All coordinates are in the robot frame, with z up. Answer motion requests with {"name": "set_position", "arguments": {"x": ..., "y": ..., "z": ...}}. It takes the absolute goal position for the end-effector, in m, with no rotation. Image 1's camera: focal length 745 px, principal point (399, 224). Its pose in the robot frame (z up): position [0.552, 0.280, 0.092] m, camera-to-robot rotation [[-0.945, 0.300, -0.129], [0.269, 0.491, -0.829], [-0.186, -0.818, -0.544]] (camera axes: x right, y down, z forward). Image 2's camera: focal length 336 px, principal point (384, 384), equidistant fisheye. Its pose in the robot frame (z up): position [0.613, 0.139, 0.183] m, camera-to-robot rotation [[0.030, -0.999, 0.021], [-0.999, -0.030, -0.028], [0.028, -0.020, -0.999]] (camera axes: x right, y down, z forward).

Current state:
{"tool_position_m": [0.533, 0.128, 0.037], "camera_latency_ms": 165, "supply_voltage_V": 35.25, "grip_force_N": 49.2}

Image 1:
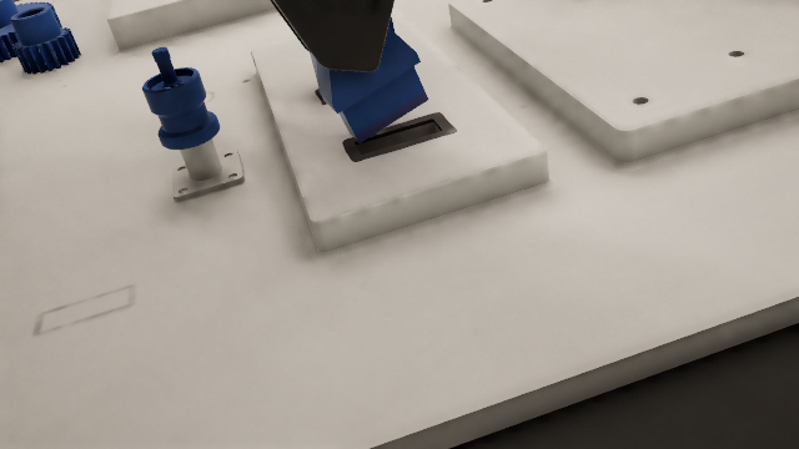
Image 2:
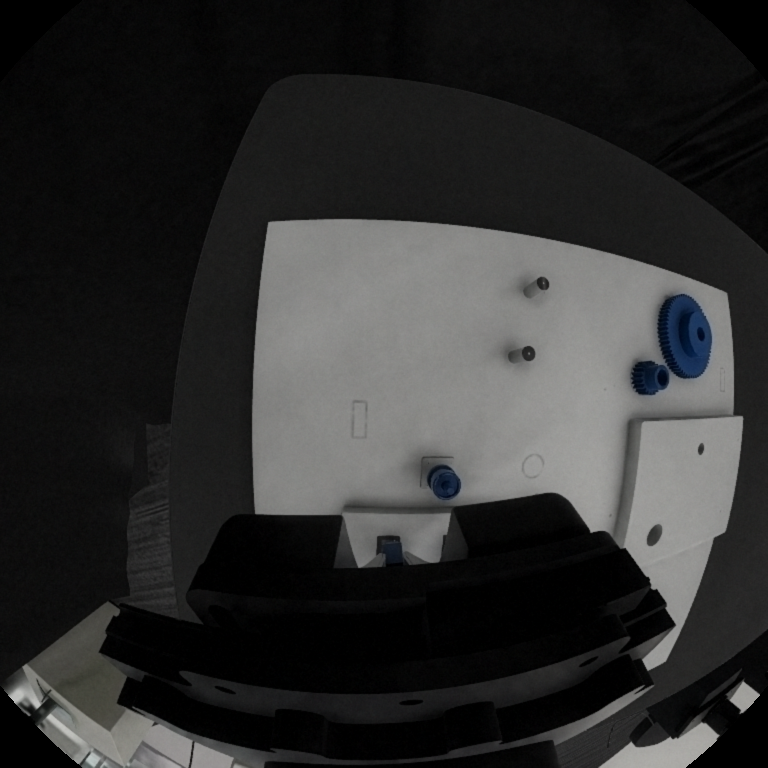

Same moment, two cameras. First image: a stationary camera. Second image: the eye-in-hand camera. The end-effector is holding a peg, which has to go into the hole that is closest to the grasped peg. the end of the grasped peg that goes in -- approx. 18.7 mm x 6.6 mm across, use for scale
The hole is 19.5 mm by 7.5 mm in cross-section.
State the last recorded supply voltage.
35.25 V
